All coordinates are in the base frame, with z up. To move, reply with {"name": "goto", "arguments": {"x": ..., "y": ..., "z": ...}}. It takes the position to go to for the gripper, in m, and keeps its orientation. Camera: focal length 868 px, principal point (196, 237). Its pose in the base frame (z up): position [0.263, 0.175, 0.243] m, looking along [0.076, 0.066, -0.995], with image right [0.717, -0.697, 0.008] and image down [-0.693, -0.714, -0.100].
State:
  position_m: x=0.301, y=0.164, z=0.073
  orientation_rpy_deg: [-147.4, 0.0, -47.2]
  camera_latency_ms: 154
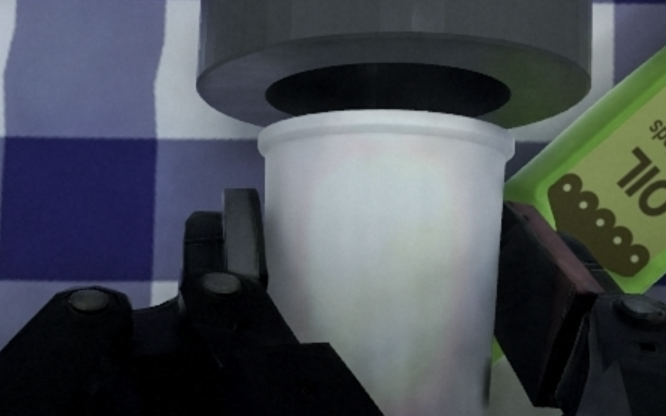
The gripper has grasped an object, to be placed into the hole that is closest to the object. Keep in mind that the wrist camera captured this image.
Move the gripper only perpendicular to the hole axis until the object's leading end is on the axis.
{"name": "goto", "arguments": {"x": 0.302, "y": 0.163, "z": 0.065}}
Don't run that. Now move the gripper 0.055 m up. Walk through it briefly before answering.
Now at x=0.301, y=0.164, z=0.073
Move by x=0.000, y=0.000, z=0.055
x: 0.301 + 0.000 = 0.301
y: 0.164 + 0.000 = 0.164
z: 0.073 + 0.055 = 0.128
Answer: {"name": "goto", "arguments": {"x": 0.301, "y": 0.164, "z": 0.128}}
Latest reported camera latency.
154 ms
